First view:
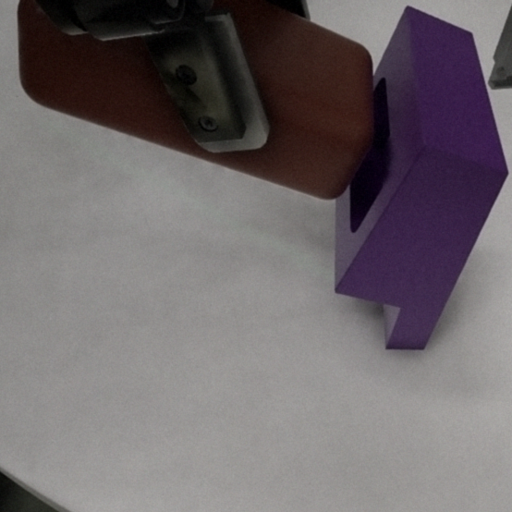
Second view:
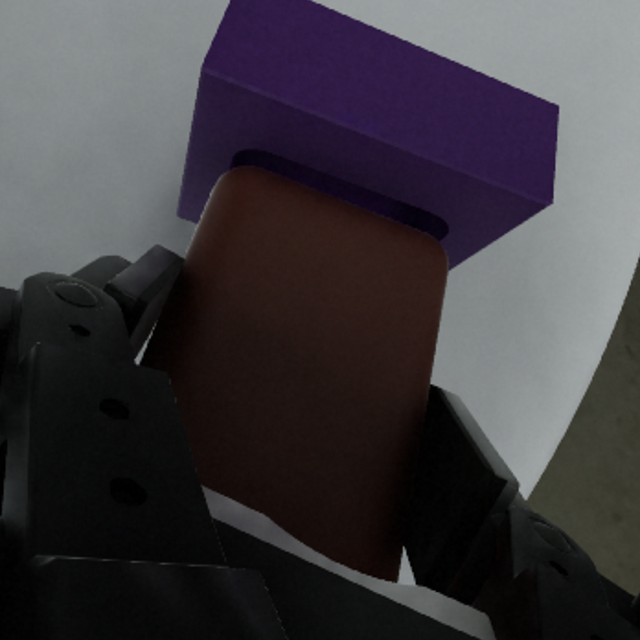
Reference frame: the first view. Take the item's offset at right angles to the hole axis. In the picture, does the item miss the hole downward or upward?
It misses upward in the picture.

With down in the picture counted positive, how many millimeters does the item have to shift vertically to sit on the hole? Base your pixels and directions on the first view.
7.6 mm

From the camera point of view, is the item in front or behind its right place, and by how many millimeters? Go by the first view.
In front, 3.5 mm

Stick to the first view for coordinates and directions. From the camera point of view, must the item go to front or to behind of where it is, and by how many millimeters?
To behind, 3.5 mm

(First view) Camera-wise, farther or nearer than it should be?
Nearer

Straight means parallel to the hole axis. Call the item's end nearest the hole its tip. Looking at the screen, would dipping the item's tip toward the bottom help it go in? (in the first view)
No

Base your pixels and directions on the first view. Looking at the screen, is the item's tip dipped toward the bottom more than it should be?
Yes

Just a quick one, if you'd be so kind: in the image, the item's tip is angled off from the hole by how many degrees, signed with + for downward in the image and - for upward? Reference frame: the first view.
+2.6°
